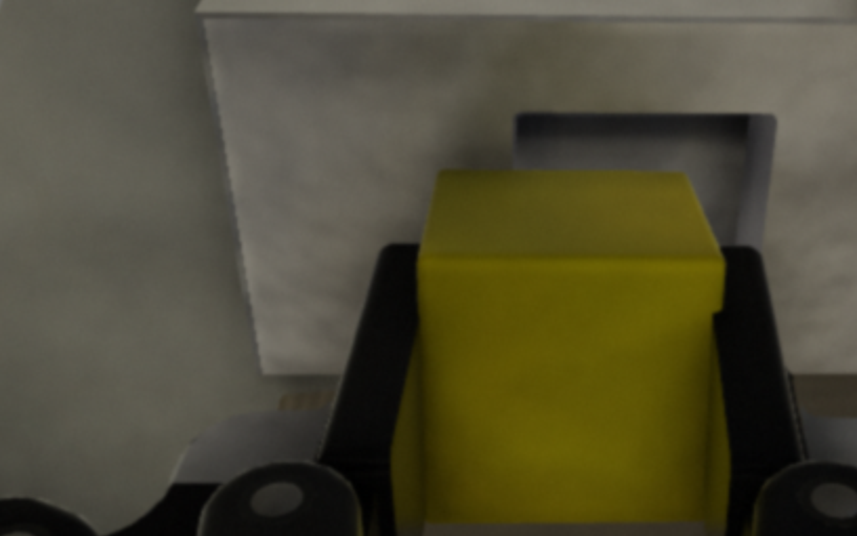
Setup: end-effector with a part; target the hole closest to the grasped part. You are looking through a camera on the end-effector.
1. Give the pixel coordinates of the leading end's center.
(560, 285)
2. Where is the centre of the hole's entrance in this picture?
(639, 224)
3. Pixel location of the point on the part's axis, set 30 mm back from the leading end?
(570, 397)
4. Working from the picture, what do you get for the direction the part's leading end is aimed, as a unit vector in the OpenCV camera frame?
[-0.06, -0.34, 0.94]
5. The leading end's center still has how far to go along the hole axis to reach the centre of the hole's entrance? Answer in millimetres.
6.0 mm
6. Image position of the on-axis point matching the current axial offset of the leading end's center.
(642, 251)
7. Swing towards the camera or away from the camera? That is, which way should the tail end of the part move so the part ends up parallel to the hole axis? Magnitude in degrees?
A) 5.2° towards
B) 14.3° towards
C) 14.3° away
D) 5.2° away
C
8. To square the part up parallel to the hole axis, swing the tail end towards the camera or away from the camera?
away
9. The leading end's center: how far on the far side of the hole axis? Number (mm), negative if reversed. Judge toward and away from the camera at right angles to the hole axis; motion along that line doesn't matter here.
4.3
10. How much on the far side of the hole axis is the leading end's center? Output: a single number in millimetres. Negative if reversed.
4.3
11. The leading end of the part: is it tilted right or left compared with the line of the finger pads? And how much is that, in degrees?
left, 3.7°
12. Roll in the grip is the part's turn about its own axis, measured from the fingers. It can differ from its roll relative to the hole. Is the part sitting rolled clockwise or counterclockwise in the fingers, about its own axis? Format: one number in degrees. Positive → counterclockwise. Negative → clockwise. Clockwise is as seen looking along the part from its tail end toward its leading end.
-0.5
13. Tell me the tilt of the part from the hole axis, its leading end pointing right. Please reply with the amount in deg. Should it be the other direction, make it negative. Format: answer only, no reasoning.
-2.4
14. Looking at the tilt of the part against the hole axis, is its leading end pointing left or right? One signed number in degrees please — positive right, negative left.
-2.4
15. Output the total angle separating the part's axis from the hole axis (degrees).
14.5°
